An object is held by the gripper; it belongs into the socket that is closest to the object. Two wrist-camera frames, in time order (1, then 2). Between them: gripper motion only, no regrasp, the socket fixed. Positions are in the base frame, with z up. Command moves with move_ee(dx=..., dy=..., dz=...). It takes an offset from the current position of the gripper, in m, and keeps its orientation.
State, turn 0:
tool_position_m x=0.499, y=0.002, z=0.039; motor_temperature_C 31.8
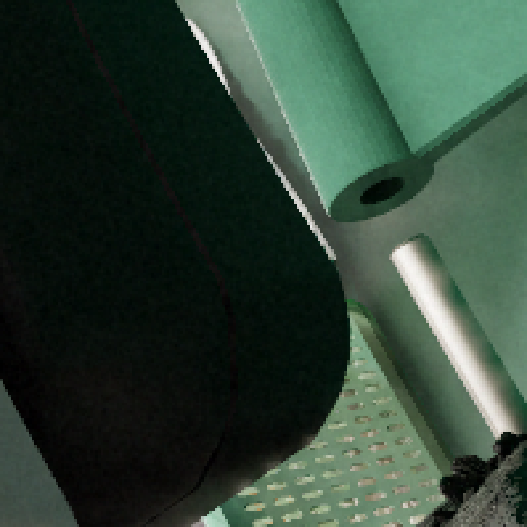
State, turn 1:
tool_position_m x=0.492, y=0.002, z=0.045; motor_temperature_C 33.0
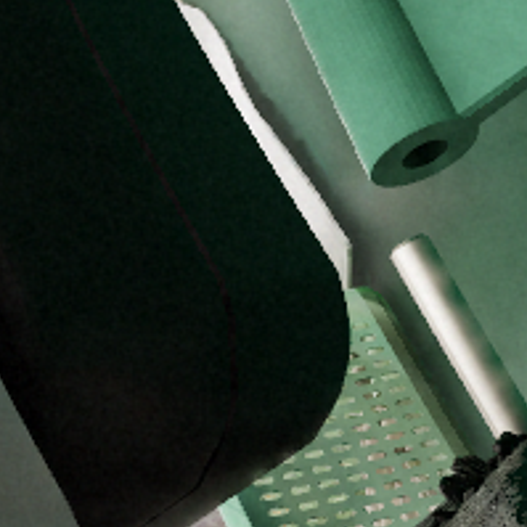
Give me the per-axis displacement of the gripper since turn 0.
x=-0.007, y=0.000, z=0.006
